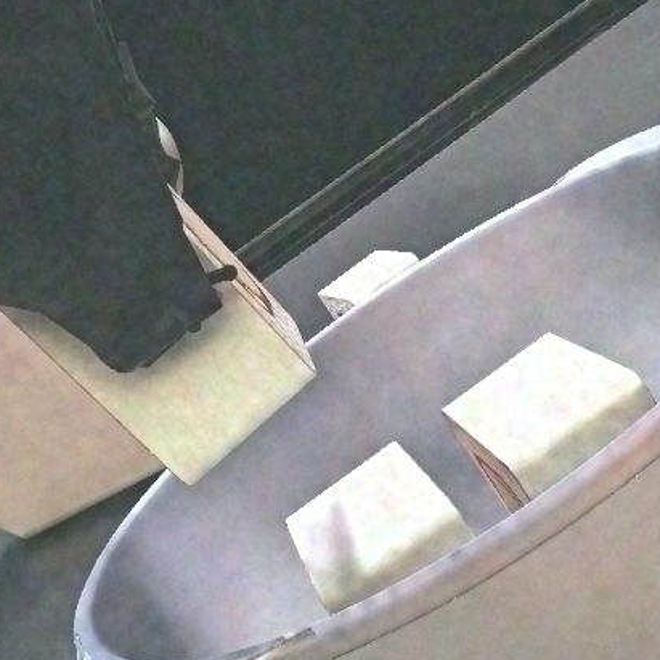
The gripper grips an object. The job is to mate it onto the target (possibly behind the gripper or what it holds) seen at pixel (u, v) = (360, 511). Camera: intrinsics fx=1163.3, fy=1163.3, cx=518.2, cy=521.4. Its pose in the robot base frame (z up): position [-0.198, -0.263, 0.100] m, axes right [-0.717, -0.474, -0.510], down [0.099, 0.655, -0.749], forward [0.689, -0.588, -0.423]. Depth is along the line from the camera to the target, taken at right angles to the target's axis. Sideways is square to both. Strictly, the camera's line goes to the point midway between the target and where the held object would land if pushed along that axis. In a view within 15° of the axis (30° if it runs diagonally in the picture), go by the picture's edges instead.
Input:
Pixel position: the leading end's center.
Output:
(380, 434)

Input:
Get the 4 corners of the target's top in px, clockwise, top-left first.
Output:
(281, 520), (393, 438), (455, 501), (318, 602)

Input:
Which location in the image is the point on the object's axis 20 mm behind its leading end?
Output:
(283, 330)

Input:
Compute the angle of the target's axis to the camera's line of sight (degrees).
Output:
69.9

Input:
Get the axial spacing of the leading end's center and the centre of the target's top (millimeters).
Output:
6.4

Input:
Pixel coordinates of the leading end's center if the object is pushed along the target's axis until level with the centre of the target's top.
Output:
(405, 468)

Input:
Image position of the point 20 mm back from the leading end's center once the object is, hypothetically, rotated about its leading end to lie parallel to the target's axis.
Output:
(297, 319)

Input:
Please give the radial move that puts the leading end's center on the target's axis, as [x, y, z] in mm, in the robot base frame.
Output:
[2.2, 9.3, 0.0]

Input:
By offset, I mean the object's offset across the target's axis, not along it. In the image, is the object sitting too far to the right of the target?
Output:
Yes

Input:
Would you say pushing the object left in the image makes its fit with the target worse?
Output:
No

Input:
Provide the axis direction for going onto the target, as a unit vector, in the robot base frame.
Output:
[0.00, 0.00, -1.00]

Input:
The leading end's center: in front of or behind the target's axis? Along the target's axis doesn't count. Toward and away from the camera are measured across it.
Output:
Behind

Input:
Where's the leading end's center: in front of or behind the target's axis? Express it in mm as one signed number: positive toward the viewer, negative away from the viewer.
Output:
-3.6

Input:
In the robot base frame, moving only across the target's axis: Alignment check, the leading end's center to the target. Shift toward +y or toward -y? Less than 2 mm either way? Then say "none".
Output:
+y

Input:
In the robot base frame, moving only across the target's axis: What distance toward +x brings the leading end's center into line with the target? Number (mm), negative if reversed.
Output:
2.2

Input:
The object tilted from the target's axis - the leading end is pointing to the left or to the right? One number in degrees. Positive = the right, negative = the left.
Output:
7.0

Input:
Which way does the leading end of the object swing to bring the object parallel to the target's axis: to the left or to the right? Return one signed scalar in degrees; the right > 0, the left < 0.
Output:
-7.0
